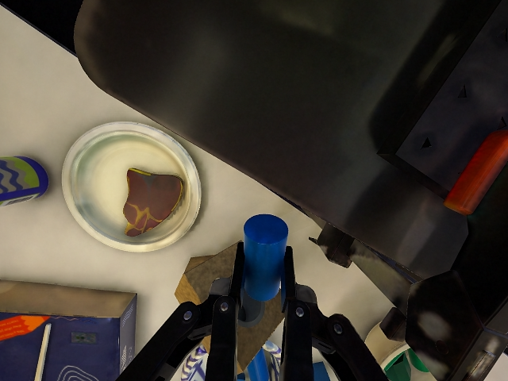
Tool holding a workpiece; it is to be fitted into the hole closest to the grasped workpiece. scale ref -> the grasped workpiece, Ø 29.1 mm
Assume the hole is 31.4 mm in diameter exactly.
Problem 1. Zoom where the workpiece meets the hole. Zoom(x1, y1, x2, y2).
zoom(170, 190, 350, 370)
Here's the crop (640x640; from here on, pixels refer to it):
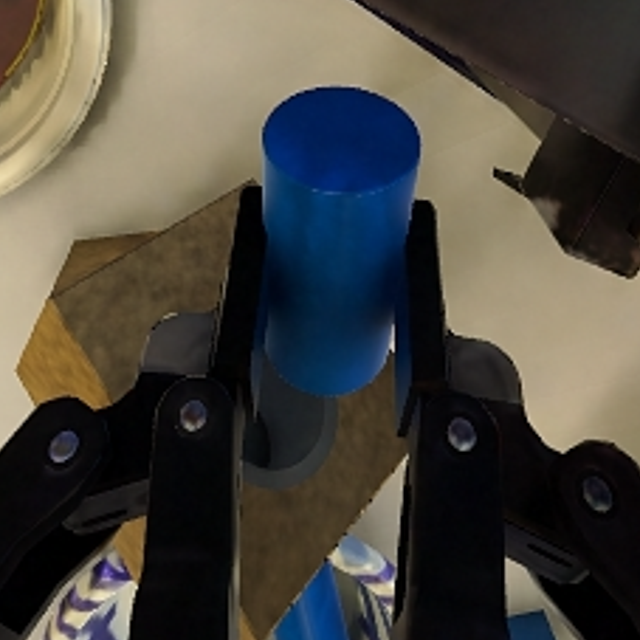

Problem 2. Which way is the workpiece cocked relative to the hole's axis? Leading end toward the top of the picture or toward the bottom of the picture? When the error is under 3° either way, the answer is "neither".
Down

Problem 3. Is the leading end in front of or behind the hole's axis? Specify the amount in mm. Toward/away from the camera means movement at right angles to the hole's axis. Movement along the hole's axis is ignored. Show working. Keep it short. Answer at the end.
Leading end at (326,333), hole at (268,397)
Gap along the axis ≈ 33.2 mm
Pushed straight in, it lands at (269,388)
Its miss has a component of 5.3 px away from the viewer
Scale that way ≈ 3.66 px/mm
Offset = 5.3 / 3.66 = 1.4 mm
=> Behind, 1.4 mm

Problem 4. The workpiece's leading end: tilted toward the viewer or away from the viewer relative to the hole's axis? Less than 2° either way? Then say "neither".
Away

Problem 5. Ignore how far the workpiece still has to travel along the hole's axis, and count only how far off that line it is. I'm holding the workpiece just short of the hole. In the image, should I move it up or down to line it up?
down

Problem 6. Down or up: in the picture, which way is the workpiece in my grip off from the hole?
up

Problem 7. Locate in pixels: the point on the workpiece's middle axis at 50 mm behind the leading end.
(337,173)

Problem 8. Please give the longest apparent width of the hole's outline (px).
138 px

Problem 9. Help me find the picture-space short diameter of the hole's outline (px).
111 px

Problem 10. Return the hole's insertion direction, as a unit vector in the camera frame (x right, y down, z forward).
[-0.41, 0.70, 0.58]

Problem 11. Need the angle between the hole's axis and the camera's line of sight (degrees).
30°

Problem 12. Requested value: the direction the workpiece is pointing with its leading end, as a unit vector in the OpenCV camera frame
[-0.02, 0.86, 0.52]

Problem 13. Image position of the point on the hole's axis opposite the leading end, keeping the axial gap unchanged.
(326,342)

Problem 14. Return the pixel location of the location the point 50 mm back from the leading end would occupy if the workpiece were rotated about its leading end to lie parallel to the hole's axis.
(444,219)

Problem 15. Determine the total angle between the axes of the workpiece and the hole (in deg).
25°
